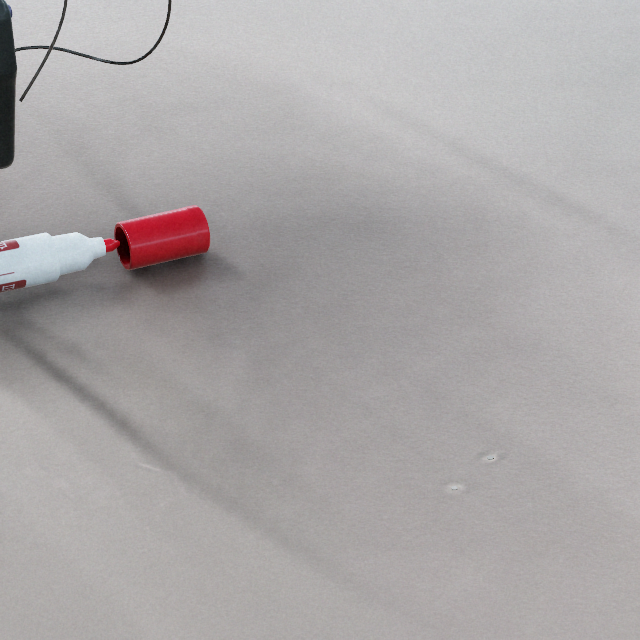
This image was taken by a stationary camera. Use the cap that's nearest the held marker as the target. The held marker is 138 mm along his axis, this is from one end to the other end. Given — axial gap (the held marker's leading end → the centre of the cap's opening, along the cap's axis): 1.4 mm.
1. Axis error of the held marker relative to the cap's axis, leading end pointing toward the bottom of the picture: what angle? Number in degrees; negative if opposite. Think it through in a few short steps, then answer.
Leading end at [119, 243]
30 mm back along its center line: [34, 260]
If it were straight, that would be at [34, 262]
The difference has a component of 2.0 px toward the top of the picture
At about 3.01 px/mm, that's 2.0 / 3.01 = 0.7 mm
Its back end leans asin(0.7 / 30) = 1° that way, so its leading end points toward the bottom of the picture
So: +1
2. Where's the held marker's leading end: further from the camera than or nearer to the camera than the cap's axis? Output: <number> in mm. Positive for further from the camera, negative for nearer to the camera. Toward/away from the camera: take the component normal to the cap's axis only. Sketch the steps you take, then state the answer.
Leading end at [119, 243], cap at [122, 246]
Gap along the axis ≈ 1.4 mm
Pushed straight in, it lands at [123, 242]
Its miss has a component of 1.2 px nearer to the camera
Scale that way ≈ 0.87 px/mm
Offset = 1.2 / 0.87 = 1.4 mm
So: -1.4
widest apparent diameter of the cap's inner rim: 41 px
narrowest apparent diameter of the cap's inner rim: 12 px
